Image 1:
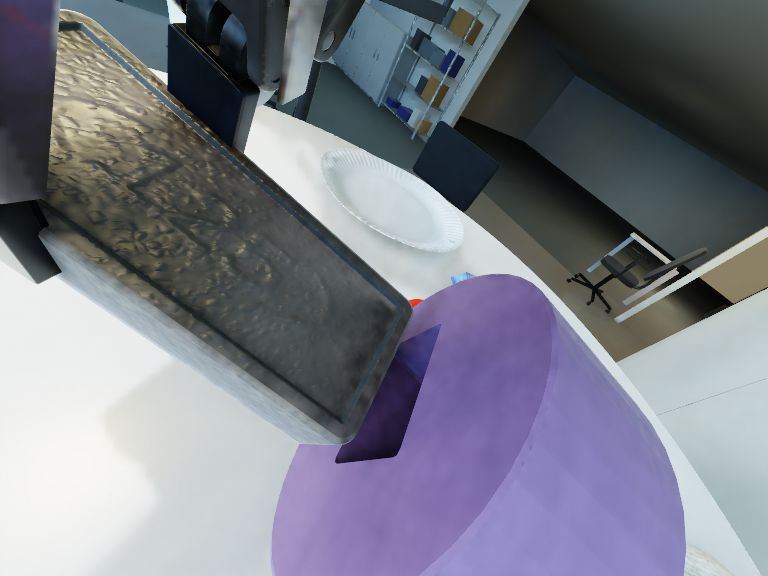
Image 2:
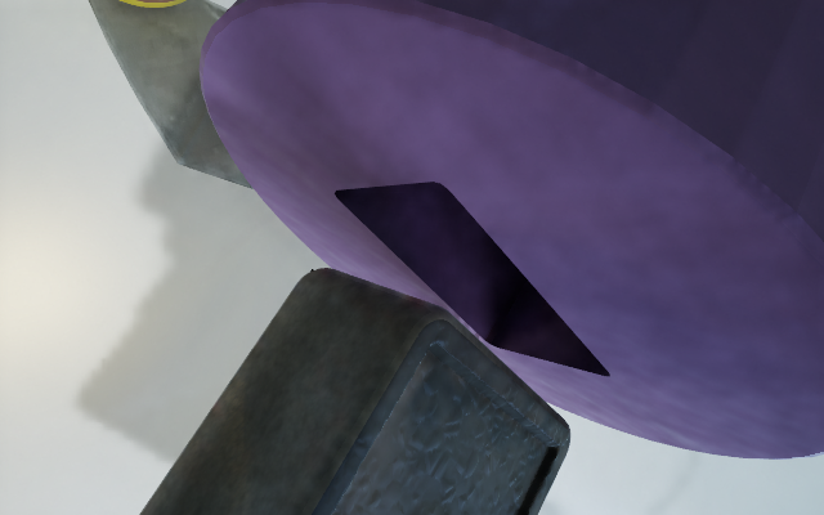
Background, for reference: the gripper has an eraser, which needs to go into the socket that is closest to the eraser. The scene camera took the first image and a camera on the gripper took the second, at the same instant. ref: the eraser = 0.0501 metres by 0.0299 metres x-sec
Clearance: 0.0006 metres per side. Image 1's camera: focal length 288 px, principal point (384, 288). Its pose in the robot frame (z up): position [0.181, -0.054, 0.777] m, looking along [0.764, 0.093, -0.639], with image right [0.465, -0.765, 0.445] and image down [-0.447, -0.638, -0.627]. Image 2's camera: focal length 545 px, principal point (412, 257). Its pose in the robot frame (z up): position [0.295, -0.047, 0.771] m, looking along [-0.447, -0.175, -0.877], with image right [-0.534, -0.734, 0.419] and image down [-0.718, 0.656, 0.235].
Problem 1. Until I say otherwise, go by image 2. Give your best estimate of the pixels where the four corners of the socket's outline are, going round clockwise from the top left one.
(329, 190), (441, 180), (614, 378), (489, 345)

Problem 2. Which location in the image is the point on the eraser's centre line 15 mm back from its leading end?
(409, 424)

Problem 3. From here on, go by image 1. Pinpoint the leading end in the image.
(366, 375)

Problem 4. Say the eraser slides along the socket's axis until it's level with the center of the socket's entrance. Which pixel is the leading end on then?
(388, 395)

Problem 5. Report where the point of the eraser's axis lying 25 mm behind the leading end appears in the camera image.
(306, 328)

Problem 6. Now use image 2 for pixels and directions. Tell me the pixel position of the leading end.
(453, 346)

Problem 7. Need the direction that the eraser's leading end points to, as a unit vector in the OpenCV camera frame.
[0.51, -0.82, 0.26]

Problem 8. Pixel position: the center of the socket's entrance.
(472, 284)

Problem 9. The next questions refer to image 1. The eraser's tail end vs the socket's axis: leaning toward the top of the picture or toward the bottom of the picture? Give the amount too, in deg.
4° down

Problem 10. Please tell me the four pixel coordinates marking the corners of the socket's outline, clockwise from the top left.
(389, 348), (442, 322), (397, 456), (332, 464)

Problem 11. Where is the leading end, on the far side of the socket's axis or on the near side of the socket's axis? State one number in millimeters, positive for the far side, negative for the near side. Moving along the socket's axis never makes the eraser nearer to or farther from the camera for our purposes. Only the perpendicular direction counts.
-2

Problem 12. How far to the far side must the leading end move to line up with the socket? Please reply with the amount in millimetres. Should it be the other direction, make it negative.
2

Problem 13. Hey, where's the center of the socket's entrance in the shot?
(392, 386)

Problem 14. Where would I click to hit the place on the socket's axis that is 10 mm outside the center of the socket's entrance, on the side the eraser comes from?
(372, 367)

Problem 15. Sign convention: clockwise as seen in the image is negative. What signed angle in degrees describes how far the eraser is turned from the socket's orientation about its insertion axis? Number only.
-8

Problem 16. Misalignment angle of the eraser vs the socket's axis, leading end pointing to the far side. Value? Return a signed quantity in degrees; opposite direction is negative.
0

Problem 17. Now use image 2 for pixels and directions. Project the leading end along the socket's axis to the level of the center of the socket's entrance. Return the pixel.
(482, 296)

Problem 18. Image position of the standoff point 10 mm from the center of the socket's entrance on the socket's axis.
(443, 332)
